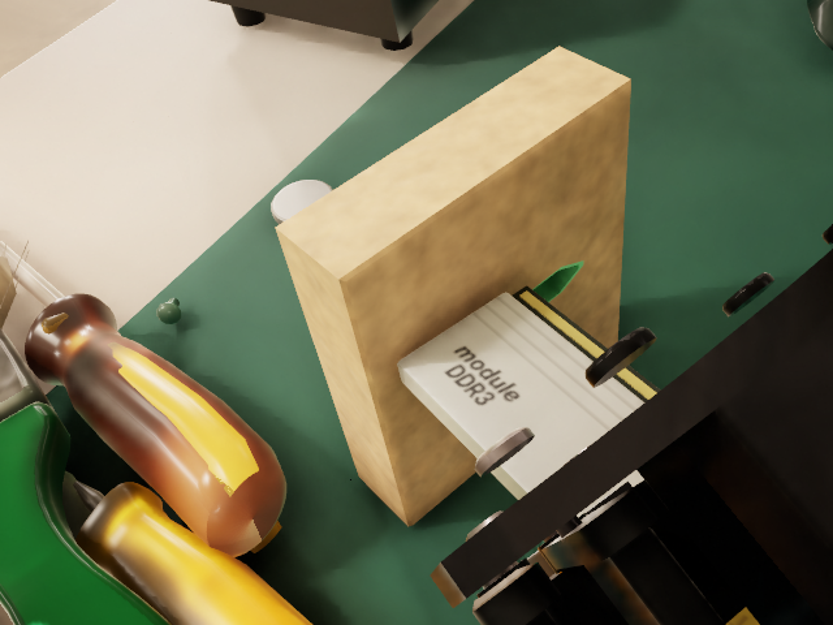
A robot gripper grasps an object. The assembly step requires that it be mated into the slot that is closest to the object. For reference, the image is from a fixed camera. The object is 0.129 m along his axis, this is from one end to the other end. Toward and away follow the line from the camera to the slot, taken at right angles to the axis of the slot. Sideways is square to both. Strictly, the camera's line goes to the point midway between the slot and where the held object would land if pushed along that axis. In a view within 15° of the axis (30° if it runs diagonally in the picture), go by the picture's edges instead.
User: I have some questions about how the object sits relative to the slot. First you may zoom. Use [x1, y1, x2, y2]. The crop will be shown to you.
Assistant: [200, 100, 710, 610]
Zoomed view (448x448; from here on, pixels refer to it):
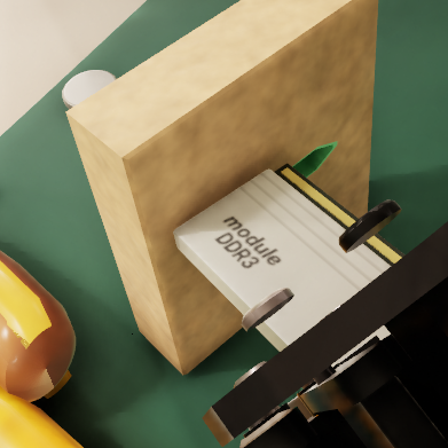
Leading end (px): (231, 200)
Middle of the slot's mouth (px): (286, 182)
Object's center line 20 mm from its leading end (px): (294, 255)
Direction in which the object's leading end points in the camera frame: [-0.58, -0.53, 0.62]
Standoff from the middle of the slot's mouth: 2 mm
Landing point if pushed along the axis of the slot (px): (224, 194)
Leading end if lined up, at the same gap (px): (293, 188)
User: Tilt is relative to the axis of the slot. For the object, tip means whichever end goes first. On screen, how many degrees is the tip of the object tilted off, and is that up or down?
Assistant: 3°, up
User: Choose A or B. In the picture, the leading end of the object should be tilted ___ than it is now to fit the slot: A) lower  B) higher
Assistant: A
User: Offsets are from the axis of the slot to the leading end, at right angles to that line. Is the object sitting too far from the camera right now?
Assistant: No
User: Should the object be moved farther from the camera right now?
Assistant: Yes
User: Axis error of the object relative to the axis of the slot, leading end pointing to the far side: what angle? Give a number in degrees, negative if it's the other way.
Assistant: 4
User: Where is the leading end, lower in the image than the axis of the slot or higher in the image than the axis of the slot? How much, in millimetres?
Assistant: 10 mm lower
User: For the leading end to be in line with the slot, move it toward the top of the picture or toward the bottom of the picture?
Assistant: Up
